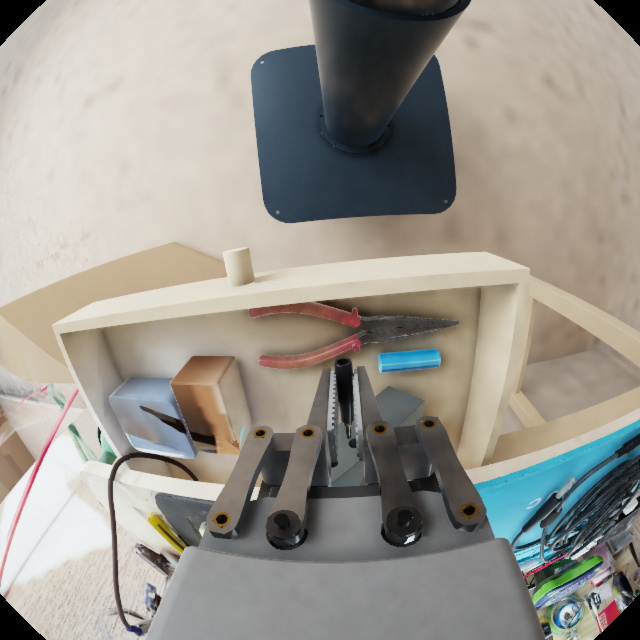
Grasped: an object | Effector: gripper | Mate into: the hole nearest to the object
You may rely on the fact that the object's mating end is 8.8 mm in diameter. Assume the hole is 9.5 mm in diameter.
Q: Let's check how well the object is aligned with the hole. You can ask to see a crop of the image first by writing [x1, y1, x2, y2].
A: [300, 370, 400, 470]
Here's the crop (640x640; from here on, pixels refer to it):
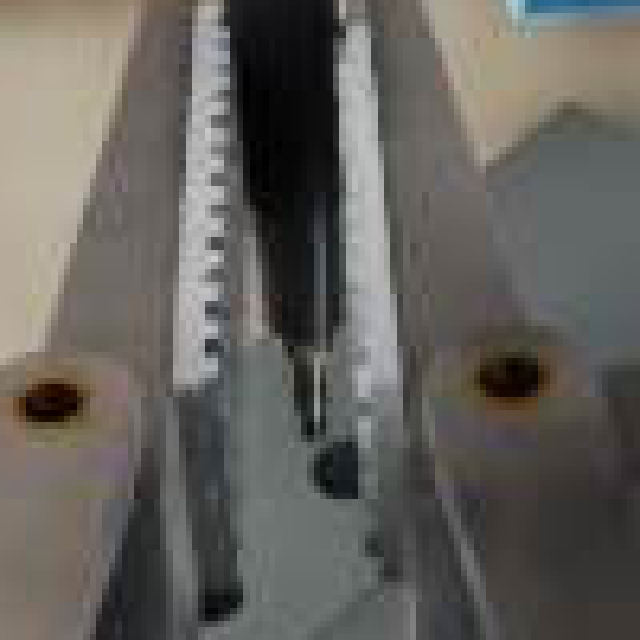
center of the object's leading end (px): (314, 438)
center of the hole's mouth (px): (354, 468)
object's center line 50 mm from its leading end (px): (284, 55)
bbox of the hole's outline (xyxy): [309, 438, 399, 500]
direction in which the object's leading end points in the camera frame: [0.11, 0.92, 0.37]
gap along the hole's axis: 2.2 mm
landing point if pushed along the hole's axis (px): (315, 452)

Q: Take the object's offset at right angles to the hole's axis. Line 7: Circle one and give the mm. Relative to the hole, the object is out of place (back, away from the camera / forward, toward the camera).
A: Back, away from the camera, 3.0 mm

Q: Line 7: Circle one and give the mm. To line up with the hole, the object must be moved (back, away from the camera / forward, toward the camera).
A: Forward, toward the camera, 3.0 mm

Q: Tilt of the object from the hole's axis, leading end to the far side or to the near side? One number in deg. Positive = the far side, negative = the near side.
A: 1

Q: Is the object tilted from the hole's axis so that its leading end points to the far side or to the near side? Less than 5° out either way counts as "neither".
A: neither

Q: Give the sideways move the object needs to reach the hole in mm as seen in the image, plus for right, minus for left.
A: +4.0 mm

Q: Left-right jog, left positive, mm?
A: -4.0 mm
